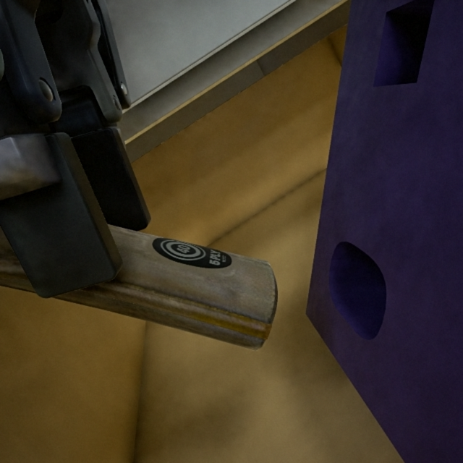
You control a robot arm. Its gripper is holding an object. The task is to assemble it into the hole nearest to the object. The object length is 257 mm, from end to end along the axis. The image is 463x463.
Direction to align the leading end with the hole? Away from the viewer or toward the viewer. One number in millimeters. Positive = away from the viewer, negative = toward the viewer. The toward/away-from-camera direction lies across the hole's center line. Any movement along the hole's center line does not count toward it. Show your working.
Leading end at (265, 303), hole at (353, 287)
Gap along the axis ≈ 32.3 mm
Pushed straight in, it lands at (351, 299)
Its miss has a component of 3.3 px away from the viewer
Scale that way ≈ 1.44 px/mm
Offset = 3.3 / 1.44 = 2.3 mm
So: -2.3
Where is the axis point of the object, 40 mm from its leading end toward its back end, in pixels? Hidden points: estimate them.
(151, 274)
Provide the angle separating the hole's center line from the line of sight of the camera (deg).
60°
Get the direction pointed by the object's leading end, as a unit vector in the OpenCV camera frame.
[0.96, 0.27, 0.09]
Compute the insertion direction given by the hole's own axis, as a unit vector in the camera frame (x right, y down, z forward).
[0.98, -0.01, 0.18]
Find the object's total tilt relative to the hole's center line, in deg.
17°
